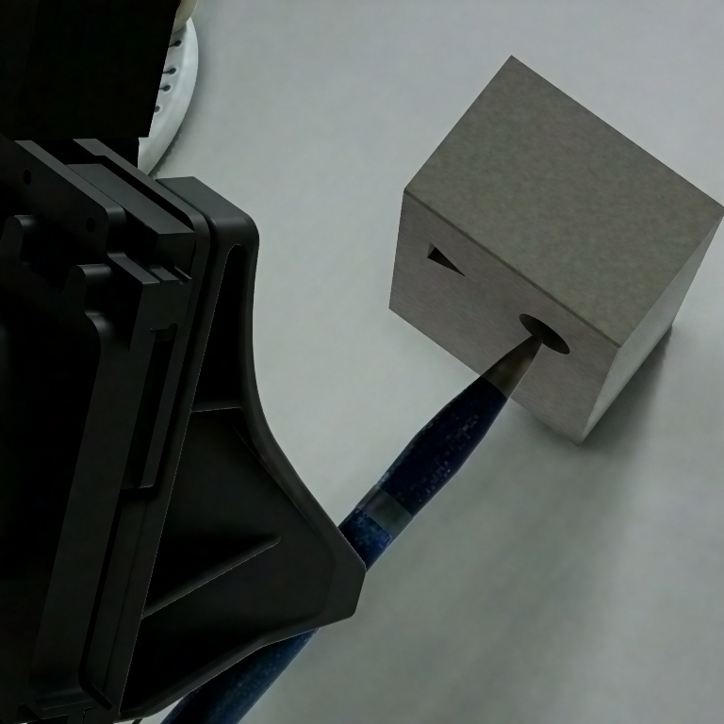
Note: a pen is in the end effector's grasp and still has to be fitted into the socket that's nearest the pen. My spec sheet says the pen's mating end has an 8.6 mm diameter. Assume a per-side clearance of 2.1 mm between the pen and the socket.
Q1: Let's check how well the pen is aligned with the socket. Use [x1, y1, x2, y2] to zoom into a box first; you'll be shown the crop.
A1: [430, 310, 610, 490]
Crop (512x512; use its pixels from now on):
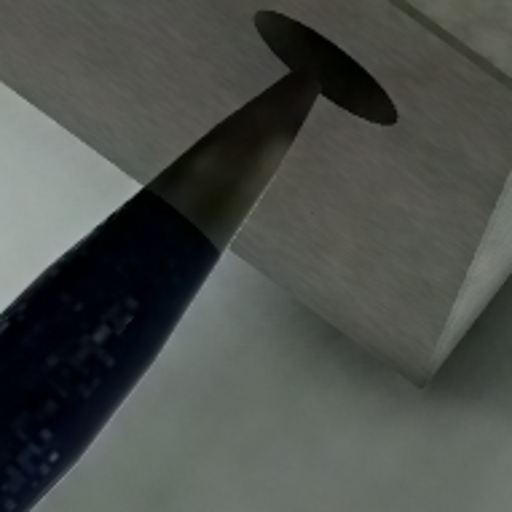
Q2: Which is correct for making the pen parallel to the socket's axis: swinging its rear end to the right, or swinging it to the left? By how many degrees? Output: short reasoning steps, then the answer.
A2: Leading end at (309, 77)
20 mm back along its center line: (128, 283)
If it were straight, that would be at (145, 290)
The difference has a component of 17.3 px to the left
At about 13.93 px/mm, that's 17.3 / 13.93 = 1.2 mm
Its rear end leans asin(1.2 / 20) = 3° that way, so its leading end points to the right
=> Right, 3 deg
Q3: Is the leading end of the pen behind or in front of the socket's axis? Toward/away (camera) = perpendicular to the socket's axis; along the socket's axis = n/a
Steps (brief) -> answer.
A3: Leading end at (309, 77), socket at (325, 67)
Gap along the axis ≈ 0.2 mm
Pushed straight in, it lands at (311, 75)
Its miss has a component of 15.2 px away from the viewer
Scale that way ≈ 3.75 px/mm
Offset = 15.2 / 3.75 = 4.1 mm
=> Behind
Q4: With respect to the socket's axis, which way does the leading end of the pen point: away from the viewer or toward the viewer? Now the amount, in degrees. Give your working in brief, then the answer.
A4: If it were straight, the pen would be seen about 74° from end-on
It's seen about 80° from end-on
Its rear end leans 80 - 74 = 6° away from the viewer, so its leading end points toward the viewer
=> Toward, 6 deg
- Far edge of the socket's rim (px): (310, 86)
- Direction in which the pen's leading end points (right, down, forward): [0.66, -0.74, 0.12]
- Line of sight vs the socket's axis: 74 deg
